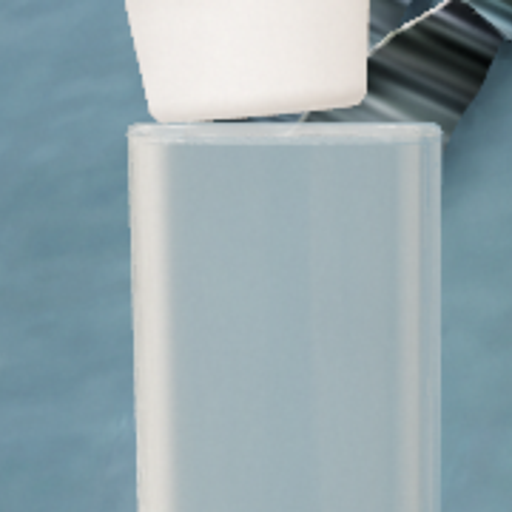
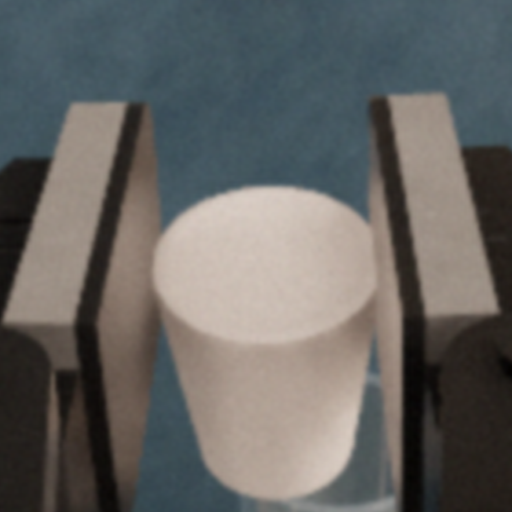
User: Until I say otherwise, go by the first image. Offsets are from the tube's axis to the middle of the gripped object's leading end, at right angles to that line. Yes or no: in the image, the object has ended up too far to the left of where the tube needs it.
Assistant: Yes
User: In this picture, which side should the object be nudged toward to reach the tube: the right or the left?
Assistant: It should be nudged toward the right.
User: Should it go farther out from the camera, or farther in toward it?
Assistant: Farther in toward the camera, 6 mm.
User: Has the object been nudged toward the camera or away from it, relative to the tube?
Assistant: Away from it
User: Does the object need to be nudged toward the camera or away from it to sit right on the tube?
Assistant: Toward it
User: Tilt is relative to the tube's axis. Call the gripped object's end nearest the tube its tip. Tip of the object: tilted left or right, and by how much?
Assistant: Right by 5°
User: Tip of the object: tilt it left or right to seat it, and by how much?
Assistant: Left by 5°
